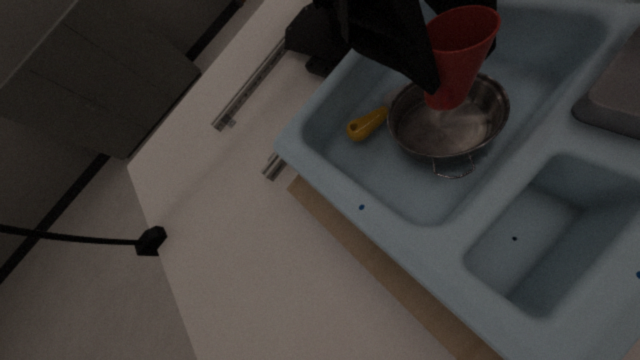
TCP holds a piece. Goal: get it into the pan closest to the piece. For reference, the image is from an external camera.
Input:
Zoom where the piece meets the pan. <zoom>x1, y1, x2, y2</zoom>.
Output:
<zoom>370, 0, 600, 230</zoom>
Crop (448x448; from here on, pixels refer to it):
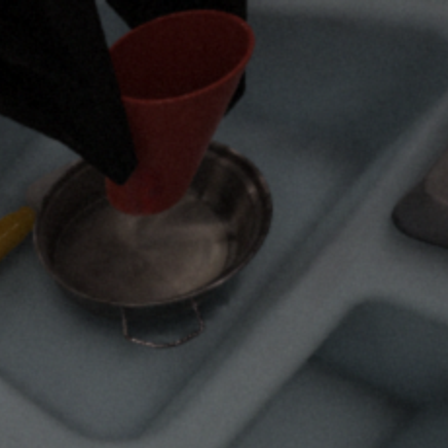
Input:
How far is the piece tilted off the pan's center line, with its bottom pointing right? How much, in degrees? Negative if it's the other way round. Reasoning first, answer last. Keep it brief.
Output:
Bottom at [145, 188]
50 mm back along its center line: [166, 79]
If it were straight, that would be at [161, 85]
The difference has a component of 3.9 px right
At about 3.52 px/mm, that's 3.9 / 3.52 = 1.1 mm
Its upper end leans asin(1.1 / 50) = 1° that way, so its bottom points left
=> -1
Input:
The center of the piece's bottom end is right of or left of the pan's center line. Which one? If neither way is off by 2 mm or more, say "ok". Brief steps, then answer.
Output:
Bottom at [145, 188], pan at [138, 215]
Gap along the axis ≈ 20.8 mm
Pushed straight in, it lands at [140, 218]
Its miss has a component of 2.0 px right
Scale that way ≈ 2.35 px/mm
Offset = 2.0 / 2.35 = 0.9 mm
=> ok
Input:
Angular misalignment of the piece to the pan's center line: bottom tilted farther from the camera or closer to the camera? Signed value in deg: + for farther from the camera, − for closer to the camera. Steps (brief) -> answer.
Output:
If it were straight, the piece would be seen about 40° from end-on
It's seen about 43° from end-on
Its upper end leans 43 - 40 = 3° farther from the camera, so its bottom points closer to the camera
=> -3
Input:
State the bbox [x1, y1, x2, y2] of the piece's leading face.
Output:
[106, 162, 187, 216]
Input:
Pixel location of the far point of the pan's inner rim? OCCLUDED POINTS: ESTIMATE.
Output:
[151, 138]
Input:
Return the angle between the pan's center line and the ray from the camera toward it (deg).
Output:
37
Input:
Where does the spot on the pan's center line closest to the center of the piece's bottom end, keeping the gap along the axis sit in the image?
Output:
[143, 185]
